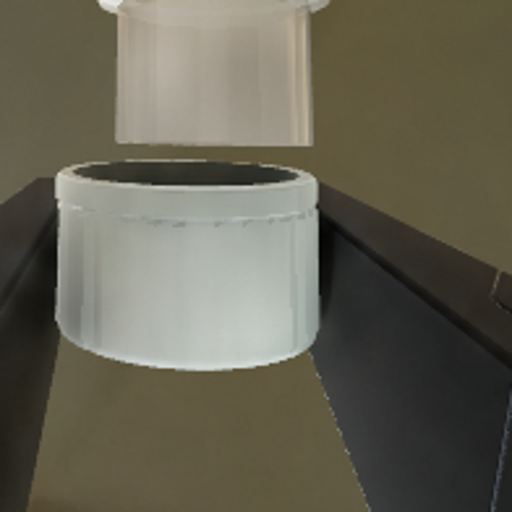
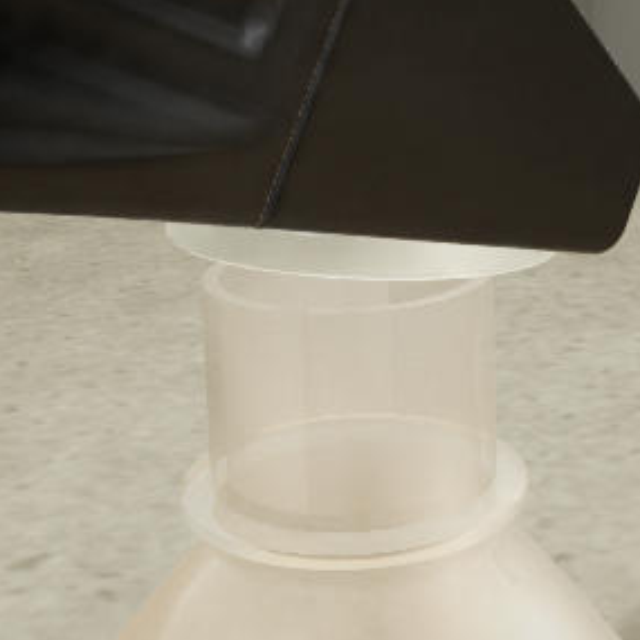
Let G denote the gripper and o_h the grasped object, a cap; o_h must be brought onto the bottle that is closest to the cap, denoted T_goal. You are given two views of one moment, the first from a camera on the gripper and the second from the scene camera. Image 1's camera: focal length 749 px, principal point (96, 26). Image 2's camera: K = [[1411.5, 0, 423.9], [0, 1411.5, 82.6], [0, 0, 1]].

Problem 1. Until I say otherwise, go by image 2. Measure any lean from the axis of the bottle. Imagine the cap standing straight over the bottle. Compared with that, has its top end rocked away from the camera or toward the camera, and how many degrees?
Away from the camera, 3 degrees.
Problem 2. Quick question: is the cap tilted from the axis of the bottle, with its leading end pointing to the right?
No
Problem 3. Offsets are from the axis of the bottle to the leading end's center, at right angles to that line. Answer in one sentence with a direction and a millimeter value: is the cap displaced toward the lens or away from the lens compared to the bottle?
It is displaced 3.4 mm toward the lens.
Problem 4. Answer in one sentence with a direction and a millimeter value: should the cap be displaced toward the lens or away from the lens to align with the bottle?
It should be displaced 3.4 mm away from the lens.
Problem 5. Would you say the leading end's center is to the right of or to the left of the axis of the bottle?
Right
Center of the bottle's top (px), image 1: (212, 144)
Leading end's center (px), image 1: (184, 171)
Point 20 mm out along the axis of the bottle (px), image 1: (213, 308)
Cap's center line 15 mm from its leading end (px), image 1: (184, 292)
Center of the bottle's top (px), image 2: (347, 270)
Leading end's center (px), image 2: (364, 238)
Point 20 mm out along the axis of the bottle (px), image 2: (339, 37)
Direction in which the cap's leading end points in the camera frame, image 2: [-0.05, 1.00, 0.07]
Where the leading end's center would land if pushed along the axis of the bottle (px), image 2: (365, 280)
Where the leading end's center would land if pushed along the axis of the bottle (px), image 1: (184, 143)
